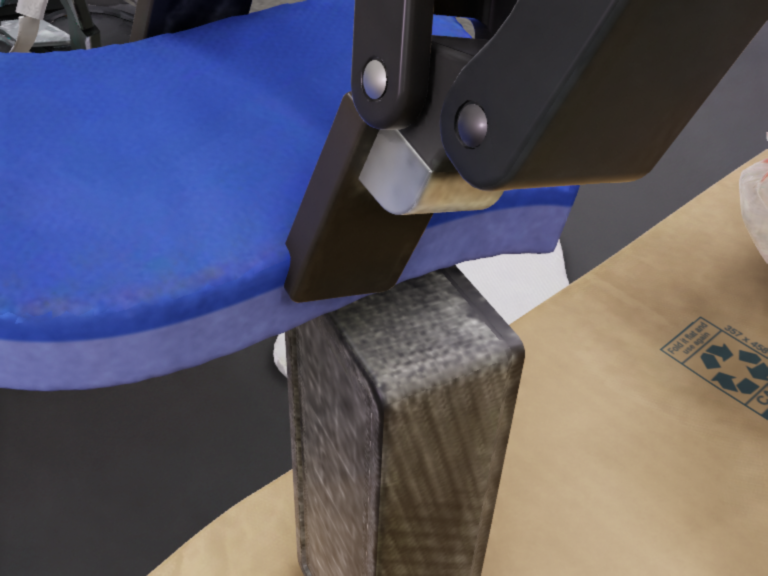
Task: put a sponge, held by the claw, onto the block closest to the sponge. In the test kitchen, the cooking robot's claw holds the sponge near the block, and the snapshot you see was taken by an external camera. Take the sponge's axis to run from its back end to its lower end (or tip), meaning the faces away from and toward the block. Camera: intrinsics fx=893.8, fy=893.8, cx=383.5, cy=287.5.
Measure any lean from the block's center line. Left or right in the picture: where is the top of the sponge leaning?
Right
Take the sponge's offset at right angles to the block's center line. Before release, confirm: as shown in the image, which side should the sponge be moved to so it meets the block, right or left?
Right
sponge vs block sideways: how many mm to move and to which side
28.3 mm, right
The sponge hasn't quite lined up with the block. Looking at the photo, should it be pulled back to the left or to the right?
It should be pulled back to the right.
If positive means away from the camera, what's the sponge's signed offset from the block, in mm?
+13.4 mm
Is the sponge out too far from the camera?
Yes
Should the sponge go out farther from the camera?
No
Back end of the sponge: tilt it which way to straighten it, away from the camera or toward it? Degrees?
Away from the camera, 5°
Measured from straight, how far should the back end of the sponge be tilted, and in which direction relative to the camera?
5°, away from the camera
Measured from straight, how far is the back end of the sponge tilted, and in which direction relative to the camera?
5°, toward the camera
